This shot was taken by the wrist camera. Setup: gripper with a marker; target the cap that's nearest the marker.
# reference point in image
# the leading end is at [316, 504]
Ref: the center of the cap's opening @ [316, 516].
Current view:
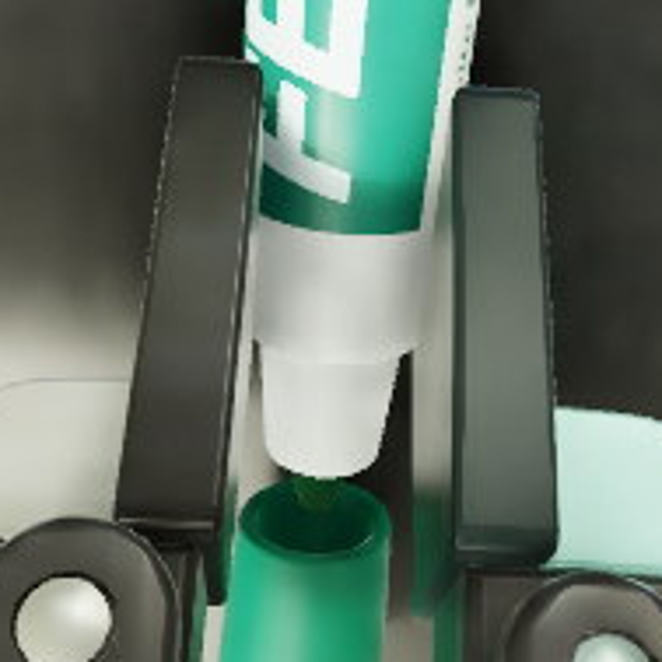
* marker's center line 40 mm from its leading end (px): [351, 109]
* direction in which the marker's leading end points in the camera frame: [-0.07, 0.86, 0.50]
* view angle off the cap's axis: 57°
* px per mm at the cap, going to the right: 9.6
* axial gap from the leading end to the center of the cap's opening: 2.4 mm
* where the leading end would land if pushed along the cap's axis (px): [314, 524]
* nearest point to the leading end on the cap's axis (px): [318, 496]
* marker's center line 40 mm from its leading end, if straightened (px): [355, 101]
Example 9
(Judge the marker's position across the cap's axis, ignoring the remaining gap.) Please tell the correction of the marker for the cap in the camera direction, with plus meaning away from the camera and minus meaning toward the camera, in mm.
+1.5 mm
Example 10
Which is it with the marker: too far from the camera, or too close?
Too close to the camera, 1.5 mm.
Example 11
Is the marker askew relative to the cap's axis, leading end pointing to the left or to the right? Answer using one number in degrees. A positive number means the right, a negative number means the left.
0
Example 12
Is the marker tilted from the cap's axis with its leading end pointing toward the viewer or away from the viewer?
away
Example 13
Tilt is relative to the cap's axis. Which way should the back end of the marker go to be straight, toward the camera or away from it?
Away from the camera, by 5°.
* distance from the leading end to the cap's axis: 1.5 mm
